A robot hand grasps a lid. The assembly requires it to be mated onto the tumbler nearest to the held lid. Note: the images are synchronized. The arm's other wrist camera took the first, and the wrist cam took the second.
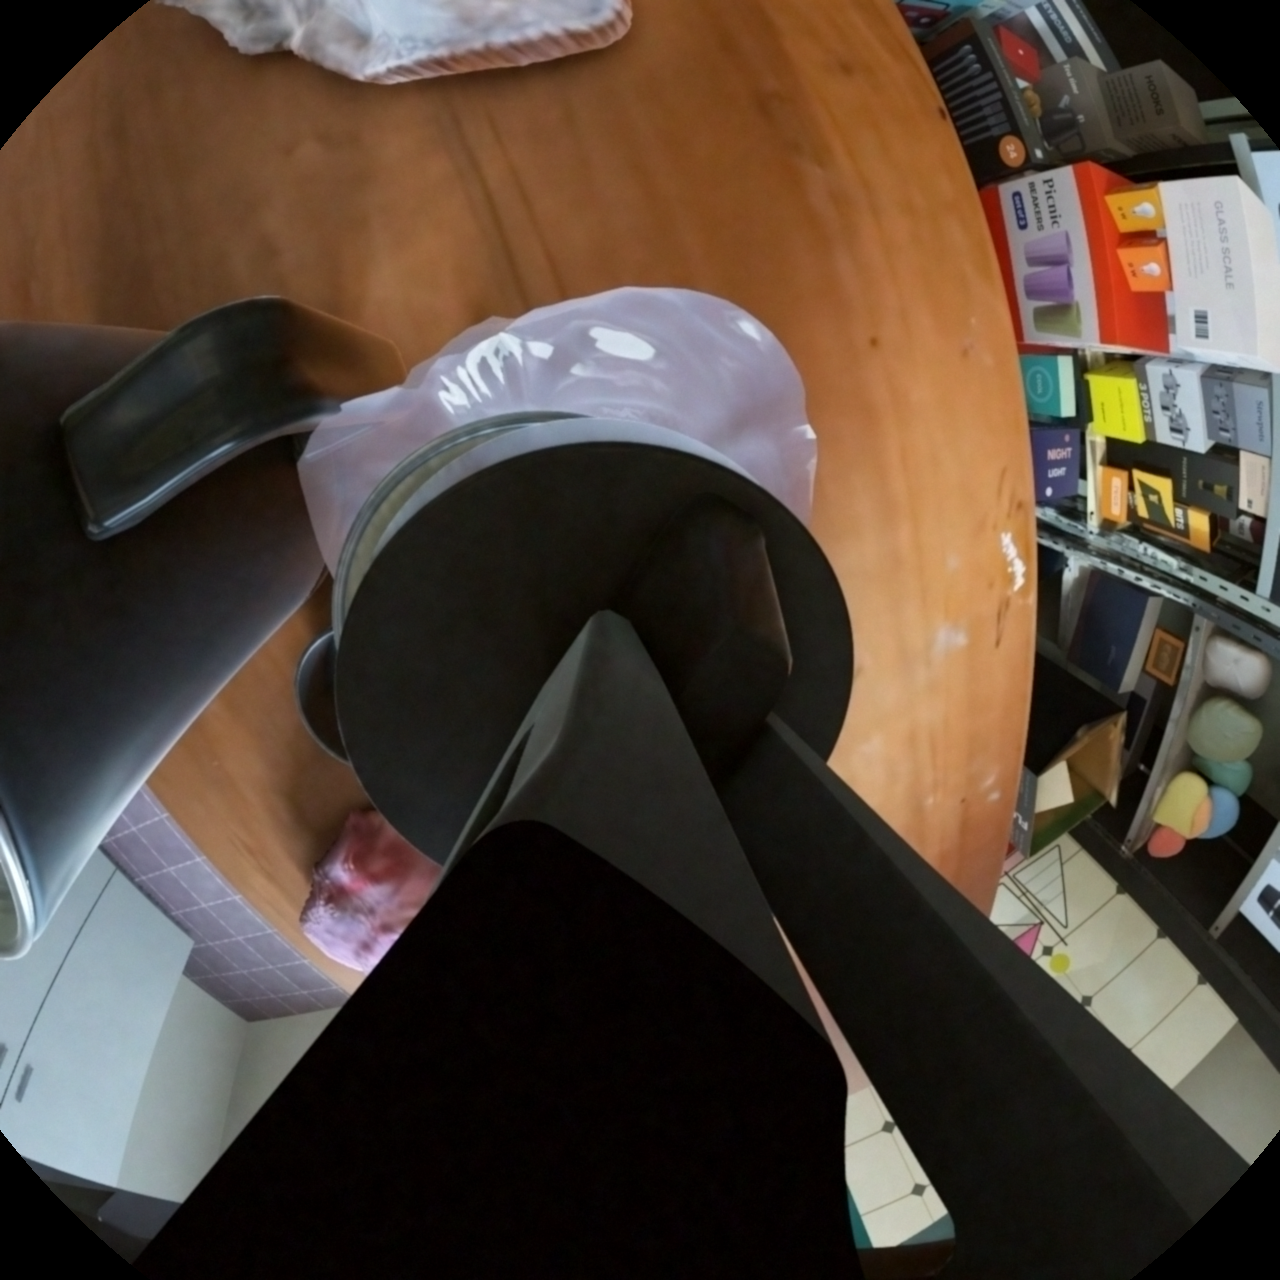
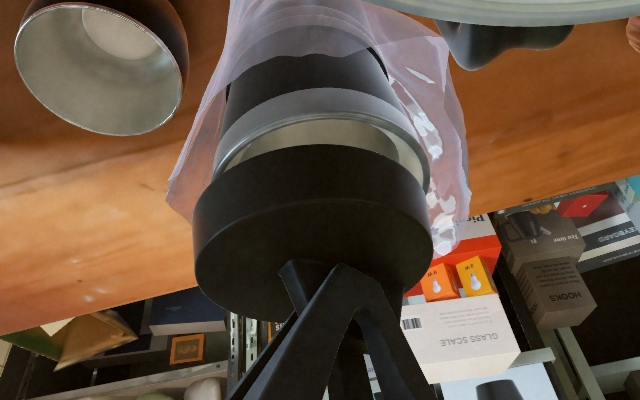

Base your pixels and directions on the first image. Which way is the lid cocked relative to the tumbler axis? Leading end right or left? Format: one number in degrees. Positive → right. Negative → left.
0
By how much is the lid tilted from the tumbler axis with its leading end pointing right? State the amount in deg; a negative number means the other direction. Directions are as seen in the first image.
0
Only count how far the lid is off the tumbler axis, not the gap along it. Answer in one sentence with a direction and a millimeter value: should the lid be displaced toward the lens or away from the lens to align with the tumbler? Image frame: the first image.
It should be displaced 4.4 mm toward the lens.
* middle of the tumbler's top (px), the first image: (542, 635)
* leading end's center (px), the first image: (593, 668)
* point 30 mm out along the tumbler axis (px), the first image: (548, 743)
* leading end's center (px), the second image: (311, 228)
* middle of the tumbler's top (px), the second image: (322, 200)
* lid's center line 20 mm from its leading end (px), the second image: (317, 283)
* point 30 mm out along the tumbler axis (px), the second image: (333, 285)
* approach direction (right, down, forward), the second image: [-0.10, -0.77, 0.63]
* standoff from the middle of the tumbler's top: 5.0 mm
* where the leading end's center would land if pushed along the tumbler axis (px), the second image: (310, 215)
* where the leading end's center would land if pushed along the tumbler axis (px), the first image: (590, 654)
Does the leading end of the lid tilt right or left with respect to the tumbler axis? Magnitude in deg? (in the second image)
0 degrees
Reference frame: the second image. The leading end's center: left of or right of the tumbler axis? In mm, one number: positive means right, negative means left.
-4.5
